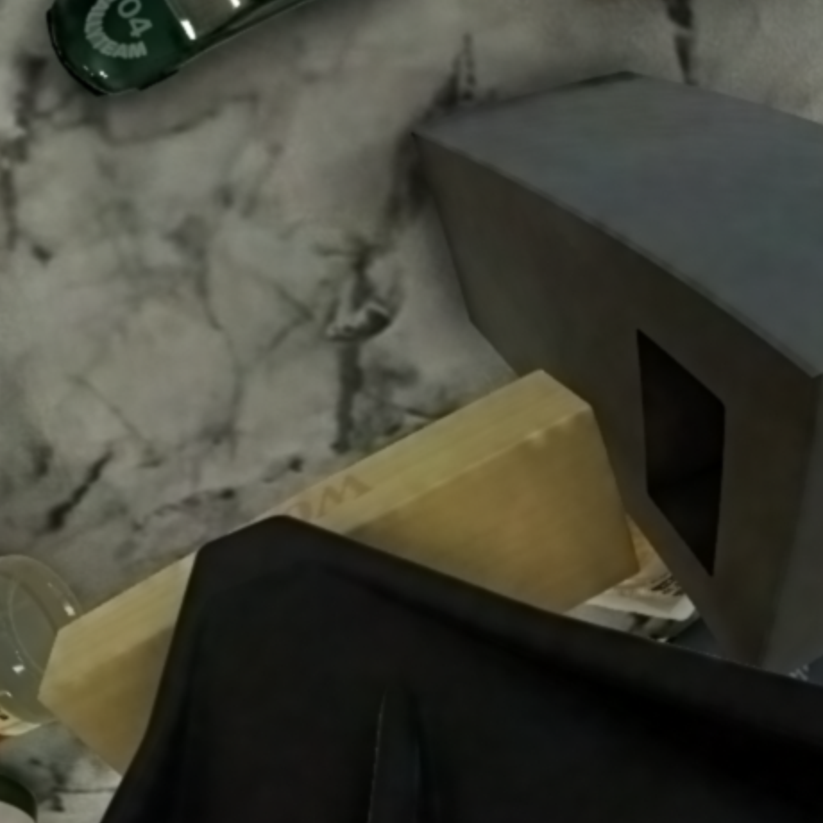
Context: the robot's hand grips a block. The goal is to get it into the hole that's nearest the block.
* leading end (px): (594, 469)
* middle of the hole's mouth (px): (679, 457)
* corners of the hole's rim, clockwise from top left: (635, 326), (725, 404), (712, 579), (647, 494)
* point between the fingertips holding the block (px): (298, 594)
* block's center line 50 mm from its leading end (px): (245, 648)
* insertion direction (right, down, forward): [0.92, -0.38, -0.11]
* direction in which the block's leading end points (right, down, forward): [0.88, -0.45, -0.15]
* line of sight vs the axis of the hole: 66°
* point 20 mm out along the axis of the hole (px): (536, 517)
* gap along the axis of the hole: 10 mm
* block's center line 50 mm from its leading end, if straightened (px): (226, 621)
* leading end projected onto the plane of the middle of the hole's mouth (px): (661, 442)

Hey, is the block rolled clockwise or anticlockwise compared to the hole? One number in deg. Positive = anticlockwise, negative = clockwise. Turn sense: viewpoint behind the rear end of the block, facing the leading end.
13

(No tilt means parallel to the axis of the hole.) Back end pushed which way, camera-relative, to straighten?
Toward the camera.

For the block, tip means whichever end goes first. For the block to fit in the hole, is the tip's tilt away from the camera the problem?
No

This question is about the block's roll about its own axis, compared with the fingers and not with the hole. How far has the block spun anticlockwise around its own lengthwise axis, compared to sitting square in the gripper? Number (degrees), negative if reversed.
12

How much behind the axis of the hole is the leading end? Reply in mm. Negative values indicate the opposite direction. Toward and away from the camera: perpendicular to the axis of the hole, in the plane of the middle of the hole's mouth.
4

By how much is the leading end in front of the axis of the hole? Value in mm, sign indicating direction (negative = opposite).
-4
